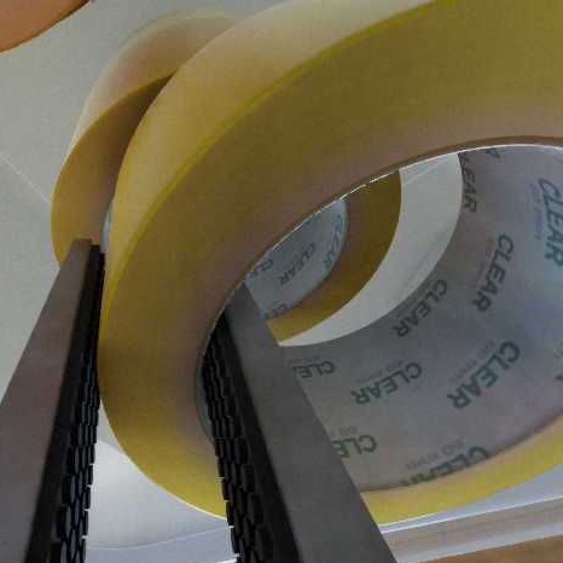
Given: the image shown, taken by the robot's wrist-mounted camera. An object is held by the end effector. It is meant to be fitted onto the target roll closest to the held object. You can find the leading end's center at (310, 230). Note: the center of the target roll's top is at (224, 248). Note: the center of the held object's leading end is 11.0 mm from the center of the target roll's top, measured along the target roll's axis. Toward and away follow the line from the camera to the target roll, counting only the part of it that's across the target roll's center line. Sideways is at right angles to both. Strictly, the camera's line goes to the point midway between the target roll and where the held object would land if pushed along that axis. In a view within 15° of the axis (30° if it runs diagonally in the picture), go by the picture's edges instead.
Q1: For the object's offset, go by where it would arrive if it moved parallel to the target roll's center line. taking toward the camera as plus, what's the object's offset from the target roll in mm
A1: +5 mm

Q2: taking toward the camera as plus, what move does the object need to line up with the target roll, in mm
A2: -5 mm

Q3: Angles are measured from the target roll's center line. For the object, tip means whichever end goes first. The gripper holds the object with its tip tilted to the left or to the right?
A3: The tip is tilted to the left.

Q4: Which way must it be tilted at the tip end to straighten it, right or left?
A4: right

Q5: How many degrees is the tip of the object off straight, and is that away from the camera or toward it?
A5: 7°, away from the camera

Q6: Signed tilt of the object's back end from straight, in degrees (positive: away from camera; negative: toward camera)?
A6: -7°

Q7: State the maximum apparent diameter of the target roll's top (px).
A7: 356 px

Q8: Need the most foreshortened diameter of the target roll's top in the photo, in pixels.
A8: 287 px

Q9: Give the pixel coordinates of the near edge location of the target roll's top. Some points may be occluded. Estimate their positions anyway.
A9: (156, 78)

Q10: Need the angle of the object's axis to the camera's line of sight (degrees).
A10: 34°

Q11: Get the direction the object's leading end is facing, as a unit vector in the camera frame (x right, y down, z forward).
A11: [-0.08, -0.56, 0.83]

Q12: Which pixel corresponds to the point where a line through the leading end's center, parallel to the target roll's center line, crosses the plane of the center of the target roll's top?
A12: (301, 211)

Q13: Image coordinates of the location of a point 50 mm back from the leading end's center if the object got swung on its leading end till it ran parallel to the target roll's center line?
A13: (369, 358)
